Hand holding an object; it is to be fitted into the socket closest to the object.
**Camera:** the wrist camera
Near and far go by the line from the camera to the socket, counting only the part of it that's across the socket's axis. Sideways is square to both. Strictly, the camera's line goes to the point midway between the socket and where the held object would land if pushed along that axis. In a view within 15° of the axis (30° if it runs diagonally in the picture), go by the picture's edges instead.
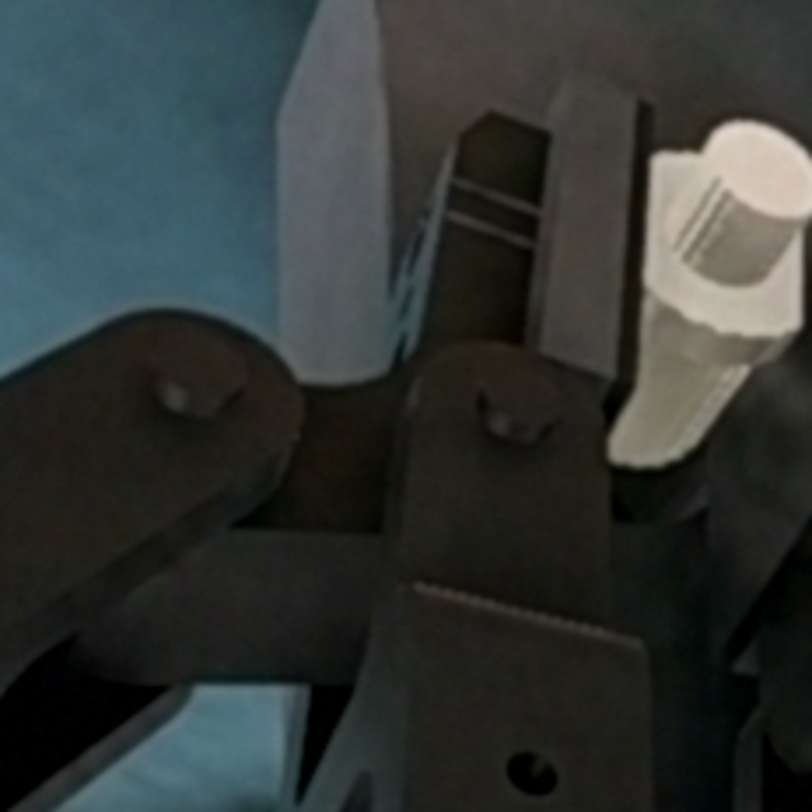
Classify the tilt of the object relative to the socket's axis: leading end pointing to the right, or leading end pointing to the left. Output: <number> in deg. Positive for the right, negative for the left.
0

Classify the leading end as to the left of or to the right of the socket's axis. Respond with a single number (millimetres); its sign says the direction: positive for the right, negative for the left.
-1.7

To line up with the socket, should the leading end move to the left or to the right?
Right

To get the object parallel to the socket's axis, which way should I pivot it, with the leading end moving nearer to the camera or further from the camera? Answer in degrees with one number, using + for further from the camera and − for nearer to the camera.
0

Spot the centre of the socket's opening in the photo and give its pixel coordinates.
(619, 430)

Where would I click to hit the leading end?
(617, 396)

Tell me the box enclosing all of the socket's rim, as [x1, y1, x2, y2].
[512, 341, 722, 526]

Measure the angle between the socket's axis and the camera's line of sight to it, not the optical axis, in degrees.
44

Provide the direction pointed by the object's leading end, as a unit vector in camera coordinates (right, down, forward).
[-0.42, 0.56, 0.72]

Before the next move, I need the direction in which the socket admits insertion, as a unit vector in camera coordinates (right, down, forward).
[-0.42, 0.56, 0.71]

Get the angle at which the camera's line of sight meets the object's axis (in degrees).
44

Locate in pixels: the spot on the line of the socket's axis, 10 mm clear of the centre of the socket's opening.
(667, 358)

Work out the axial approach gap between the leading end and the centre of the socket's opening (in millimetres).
3.2

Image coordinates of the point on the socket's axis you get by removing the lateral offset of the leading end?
(634, 408)

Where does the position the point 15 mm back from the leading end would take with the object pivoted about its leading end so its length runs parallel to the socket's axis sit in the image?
(692, 280)

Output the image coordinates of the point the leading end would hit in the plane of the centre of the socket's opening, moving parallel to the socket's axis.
(602, 418)
